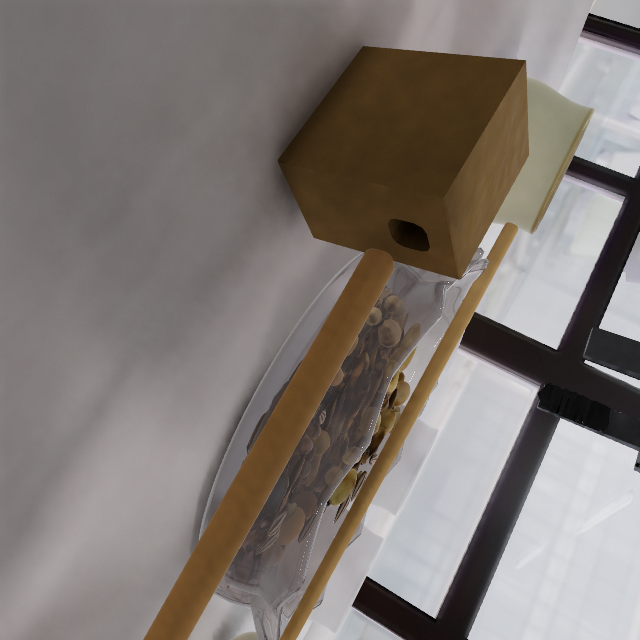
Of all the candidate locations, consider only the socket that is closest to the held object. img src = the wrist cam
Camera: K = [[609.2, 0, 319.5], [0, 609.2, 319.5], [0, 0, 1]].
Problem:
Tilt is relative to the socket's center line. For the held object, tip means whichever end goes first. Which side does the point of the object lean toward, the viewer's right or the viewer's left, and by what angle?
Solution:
The viewer's left, 2°
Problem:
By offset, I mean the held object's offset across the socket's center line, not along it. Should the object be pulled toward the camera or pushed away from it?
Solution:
pulled
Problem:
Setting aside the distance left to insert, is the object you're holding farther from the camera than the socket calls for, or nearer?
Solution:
Farther
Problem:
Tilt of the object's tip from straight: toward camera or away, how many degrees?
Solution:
Toward, 2°
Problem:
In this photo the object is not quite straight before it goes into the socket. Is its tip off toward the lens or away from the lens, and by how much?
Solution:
Toward the lens, 2°
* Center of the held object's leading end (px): (382, 256)
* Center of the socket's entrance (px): (408, 235)
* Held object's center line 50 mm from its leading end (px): (274, 446)
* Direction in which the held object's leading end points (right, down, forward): [0.48, -0.82, 0.31]
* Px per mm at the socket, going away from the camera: 2.2
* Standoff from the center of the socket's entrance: 7 mm
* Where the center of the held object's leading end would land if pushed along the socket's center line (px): (396, 233)
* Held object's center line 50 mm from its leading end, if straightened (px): (267, 441)
